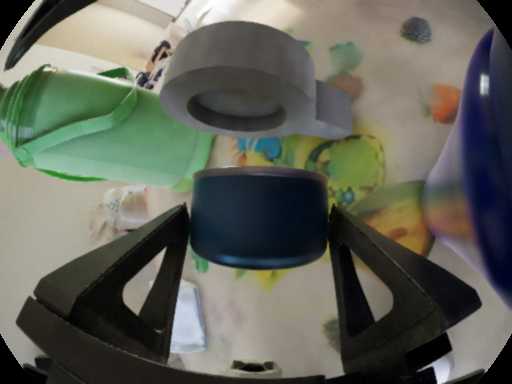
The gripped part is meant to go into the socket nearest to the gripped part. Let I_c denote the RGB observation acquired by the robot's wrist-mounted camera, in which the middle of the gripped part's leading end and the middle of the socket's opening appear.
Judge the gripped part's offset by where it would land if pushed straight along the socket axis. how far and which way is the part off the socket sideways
19.4 mm right

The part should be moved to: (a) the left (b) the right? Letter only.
a

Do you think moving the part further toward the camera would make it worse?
Yes

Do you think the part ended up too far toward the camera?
Yes

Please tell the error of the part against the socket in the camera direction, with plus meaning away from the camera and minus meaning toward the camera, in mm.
-36.1 mm

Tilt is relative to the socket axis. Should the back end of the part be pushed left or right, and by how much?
Left, 3°

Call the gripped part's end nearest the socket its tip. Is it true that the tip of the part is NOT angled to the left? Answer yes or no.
no

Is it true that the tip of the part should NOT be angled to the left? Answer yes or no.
yes
